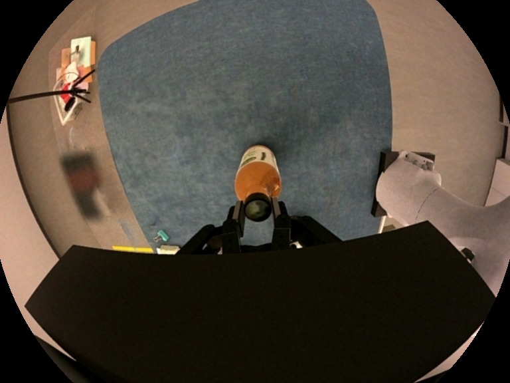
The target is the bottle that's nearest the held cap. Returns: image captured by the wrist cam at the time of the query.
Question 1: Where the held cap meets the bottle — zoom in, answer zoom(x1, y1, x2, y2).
zoom(200, 130, 300, 230)
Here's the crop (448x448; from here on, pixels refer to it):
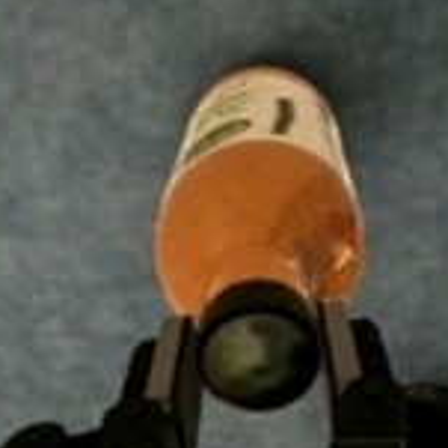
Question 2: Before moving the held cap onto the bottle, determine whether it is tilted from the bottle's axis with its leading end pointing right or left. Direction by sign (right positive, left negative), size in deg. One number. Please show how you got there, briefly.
Leading end at (257, 331)
10 mm back along its center line: (257, 352)
If it were straight, that would be at (257, 352)
The difference has a component of 0.0 px right
At about 4.23 px/mm, that's 0.0 / 4.23 = 0.0 mm
Its tail end leans asin(0.0 / 10) = 0° that way
Final answer: 0
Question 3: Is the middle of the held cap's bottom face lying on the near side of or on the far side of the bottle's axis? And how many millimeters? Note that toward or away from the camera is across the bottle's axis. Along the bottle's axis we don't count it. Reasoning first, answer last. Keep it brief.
Leading end at (257, 331), bottle at (256, 321)
Gap along the axis ≈ 8.1 mm
Pushed straight on, it lands at (258, 316)
Its miss has a component of 5.8 px to the near side
Scale that way ≈ 3.46 px/mm
Offset = 5.8 / 3.46 = 1.7 mm
Final answer: Near side, 1.7 mm
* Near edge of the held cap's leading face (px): (259, 276)
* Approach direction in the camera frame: [0.03, -0.42, 0.91]
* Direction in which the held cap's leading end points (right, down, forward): [0.03, -0.43, 0.90]
